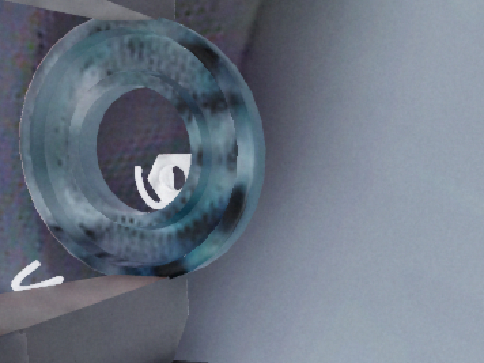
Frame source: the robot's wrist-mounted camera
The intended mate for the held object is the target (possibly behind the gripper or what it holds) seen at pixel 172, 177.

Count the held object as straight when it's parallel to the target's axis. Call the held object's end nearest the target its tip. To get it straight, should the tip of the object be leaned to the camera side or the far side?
Lean it 9° to the far side.
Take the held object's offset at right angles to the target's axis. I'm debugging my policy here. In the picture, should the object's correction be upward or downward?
Downward
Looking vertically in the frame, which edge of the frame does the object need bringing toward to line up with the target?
The bottom edge
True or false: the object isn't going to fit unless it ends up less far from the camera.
True
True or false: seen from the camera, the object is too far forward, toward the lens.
False
